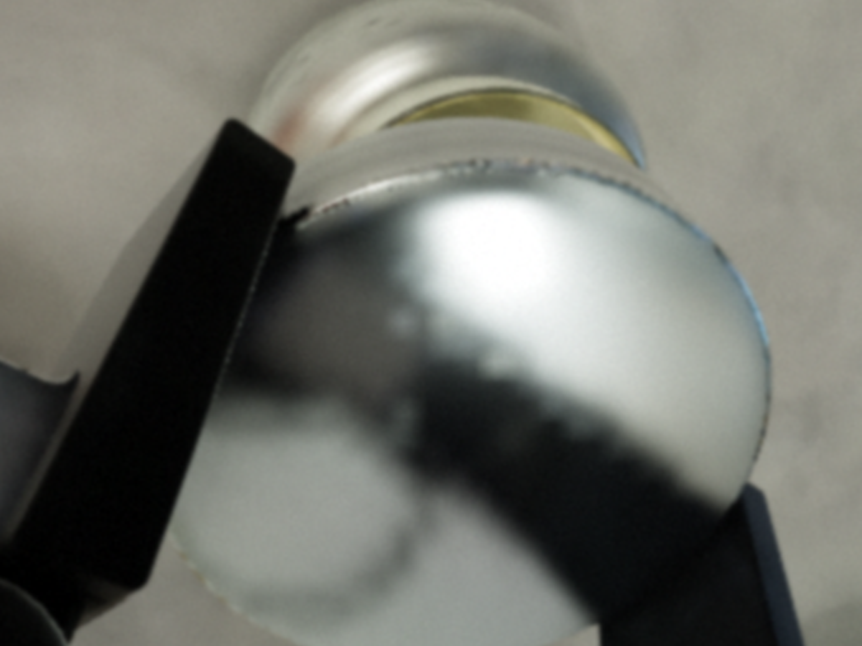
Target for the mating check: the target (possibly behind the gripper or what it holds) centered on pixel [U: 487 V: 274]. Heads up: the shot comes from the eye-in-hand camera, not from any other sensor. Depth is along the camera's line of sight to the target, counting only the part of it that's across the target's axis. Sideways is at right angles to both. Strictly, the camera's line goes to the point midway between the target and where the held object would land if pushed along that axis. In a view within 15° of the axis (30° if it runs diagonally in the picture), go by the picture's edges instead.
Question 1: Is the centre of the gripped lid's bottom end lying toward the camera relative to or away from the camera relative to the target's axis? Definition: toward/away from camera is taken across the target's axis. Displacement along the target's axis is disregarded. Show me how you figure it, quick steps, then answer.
Leading end at (454, 386), target at (487, 274)
Gap along the axis ≈ 33.0 mm
Pushed straight on, it lands at (407, 274)
Its miss has a component of 38.4 px toward the camera
Scale that way ≈ 5.71 px/mm
Offset = 38.4 / 5.71 = 6.7 mm
=> toward

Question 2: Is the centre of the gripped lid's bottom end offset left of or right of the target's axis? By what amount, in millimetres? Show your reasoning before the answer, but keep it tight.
Leading end at (454, 386), target at (487, 274)
Gap along the axis ≈ 33.0 mm
Pushed straight on, it lands at (407, 274)
Its miss has a component of 70.3 px left
Scale that way ≈ 6.36 px/mm
Offset = 70.3 / 6.36 = 11.1 mm
=> 11.1 mm left

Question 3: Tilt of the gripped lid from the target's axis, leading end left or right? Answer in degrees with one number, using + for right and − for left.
+5

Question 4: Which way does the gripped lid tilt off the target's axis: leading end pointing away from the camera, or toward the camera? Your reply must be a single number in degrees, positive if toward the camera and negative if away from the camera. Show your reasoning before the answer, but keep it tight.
If it were straight, the gripped lid would be seen about 34° from end-on
It's seen about 37° from end-on
Its tail end leans 37 - 34 = 3° away from the camera, so its leading end points toward the camera
=> +3

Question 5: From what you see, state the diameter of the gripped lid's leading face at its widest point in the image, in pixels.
560

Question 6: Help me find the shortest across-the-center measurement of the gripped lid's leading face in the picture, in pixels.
457

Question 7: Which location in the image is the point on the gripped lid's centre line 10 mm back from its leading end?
(470, 442)

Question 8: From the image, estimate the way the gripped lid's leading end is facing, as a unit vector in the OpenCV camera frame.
[-0.14, -0.44, 0.89]
